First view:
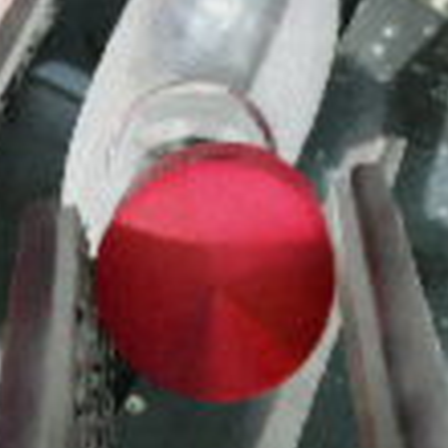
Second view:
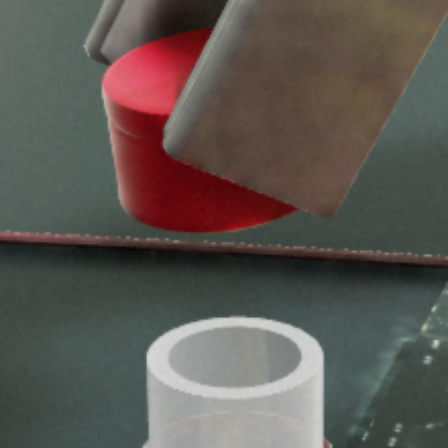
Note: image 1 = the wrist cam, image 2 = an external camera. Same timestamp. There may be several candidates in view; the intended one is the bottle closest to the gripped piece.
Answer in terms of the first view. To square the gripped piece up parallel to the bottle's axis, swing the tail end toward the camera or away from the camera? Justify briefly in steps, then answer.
If it were straight, the gripped piece would be seen about 20° from end-on
It's seen about 12° from end-on
Its tail end leans 20 - 12 = 8° toward the camera, so its leading end points away from the camera
So: Away

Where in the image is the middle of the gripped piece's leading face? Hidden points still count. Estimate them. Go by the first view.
[220, 252]

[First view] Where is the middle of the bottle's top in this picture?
[190, 195]

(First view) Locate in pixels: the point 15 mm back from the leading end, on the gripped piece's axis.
[217, 278]

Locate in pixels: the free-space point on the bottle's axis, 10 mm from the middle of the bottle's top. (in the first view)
[188, 215]

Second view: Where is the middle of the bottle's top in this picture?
[235, 356]

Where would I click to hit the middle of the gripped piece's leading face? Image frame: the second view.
[228, 182]

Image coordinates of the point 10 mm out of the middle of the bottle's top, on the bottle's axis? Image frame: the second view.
[234, 293]

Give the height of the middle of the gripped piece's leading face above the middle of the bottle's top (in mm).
24.9 mm

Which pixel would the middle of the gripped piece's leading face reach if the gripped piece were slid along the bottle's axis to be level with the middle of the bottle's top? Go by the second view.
[230, 341]

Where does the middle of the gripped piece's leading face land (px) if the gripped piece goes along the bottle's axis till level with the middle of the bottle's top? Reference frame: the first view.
[221, 197]

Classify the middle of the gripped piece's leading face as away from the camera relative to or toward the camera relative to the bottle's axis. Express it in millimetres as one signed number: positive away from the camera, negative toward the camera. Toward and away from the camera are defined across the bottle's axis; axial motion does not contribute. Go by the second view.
4.8

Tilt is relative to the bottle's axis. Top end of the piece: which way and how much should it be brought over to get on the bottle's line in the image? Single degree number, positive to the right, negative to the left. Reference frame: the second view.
7°

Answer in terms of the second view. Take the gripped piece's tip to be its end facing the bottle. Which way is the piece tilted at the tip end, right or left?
Right
